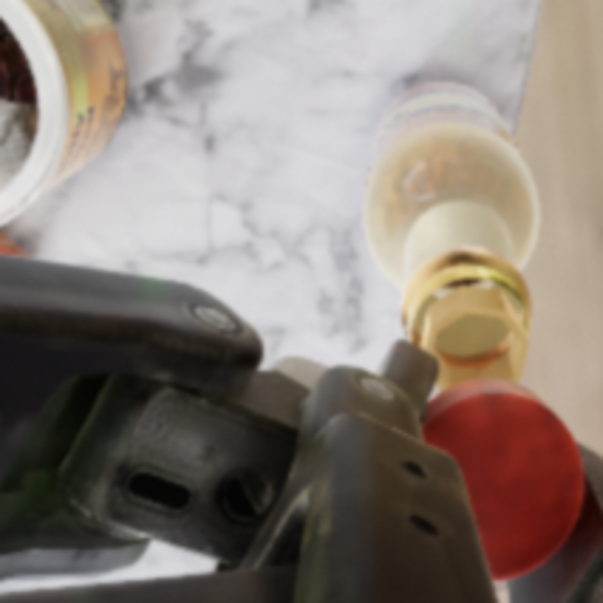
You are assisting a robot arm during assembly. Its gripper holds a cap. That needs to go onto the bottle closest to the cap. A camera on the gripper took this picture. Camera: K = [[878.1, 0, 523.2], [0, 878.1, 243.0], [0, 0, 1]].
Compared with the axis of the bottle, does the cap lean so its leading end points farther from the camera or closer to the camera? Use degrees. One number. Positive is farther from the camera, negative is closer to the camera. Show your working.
If it were straight, the cap would be seen about 33° from end-on
It's seen about 16° from end-on
Its back end leans 33 - 16 = 17° closer to the camera, so its leading end points farther from the camera
Answer: 17

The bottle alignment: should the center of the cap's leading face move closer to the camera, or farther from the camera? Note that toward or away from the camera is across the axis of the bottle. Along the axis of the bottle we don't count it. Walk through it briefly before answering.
Leading end at (484, 463), bottle at (475, 354)
Gap along the axis ≈ 34.0 mm
Pushed straight on, it lands at (468, 360)
Its miss has a component of 4.5 px farther from the camera
Scale that way ≈ 5.01 px/mm
Offset = 4.5 / 5.01 = 0.9 mm
Answer: Closer

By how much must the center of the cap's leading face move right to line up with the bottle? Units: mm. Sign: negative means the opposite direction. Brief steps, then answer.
Leading end at (484, 463), bottle at (475, 354)
Gap along the axis ≈ 34.0 mm
Pushed straight on, it lands at (468, 360)
Its miss has a component of 8.3 px left
Scale that way ≈ 5.55 px/mm
Offset = 8.3 / 5.55 = 1.5 mm
Answer: 1.5

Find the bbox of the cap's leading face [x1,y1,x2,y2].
[399, 378, 565, 548]

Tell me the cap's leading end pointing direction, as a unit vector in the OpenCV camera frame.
[-0.17, 0.00, 0.99]

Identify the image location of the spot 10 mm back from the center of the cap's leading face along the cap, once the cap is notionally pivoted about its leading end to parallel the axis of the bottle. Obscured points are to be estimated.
(490, 504)
